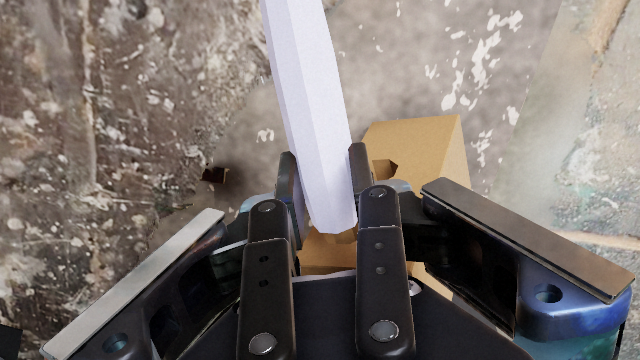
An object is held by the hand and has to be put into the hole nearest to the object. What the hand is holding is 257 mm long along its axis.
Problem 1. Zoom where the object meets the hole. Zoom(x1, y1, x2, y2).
zoom(170, 30, 470, 330)
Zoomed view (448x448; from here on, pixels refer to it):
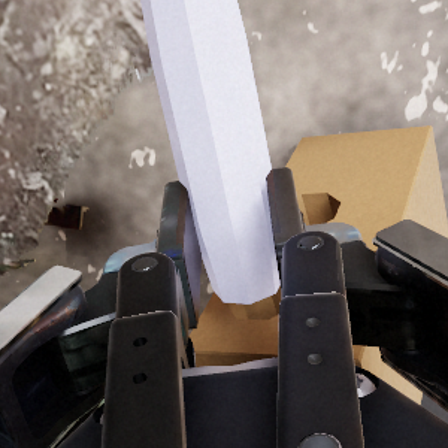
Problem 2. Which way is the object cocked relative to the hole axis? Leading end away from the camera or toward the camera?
Toward
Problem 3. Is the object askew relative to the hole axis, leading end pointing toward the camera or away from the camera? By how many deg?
Toward, 2°
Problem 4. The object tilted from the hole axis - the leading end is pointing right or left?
Left
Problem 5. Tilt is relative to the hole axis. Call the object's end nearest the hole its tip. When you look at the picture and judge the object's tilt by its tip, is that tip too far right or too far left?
The tip is too far left.
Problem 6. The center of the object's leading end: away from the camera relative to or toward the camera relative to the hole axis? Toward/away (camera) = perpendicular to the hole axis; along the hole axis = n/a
Toward
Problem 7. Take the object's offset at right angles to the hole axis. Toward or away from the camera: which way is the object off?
Toward the camera
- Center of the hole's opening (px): x=265, y=293
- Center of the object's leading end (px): x=248, y=283
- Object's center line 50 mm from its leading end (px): x=212, y=115
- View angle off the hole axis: 54°
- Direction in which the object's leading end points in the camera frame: [0.19, 0.86, 0.46]
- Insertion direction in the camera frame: [0.28, 0.82, 0.50]
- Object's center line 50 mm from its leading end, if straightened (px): x=193, y=123
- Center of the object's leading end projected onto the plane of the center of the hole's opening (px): x=259, y=314
